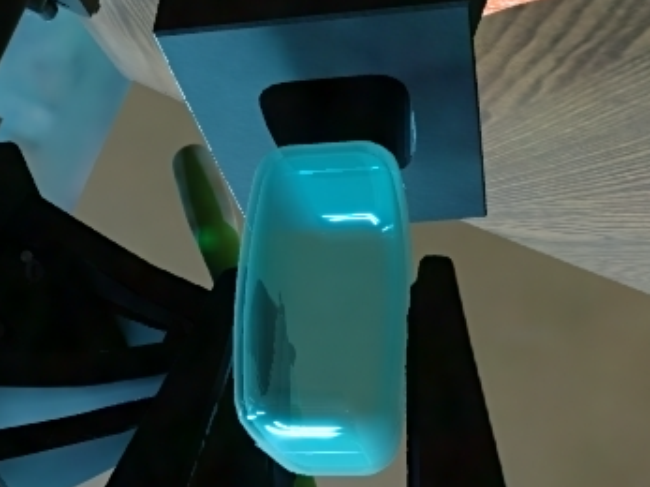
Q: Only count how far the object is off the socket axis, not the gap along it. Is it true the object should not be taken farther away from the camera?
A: No
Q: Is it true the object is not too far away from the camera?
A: Yes
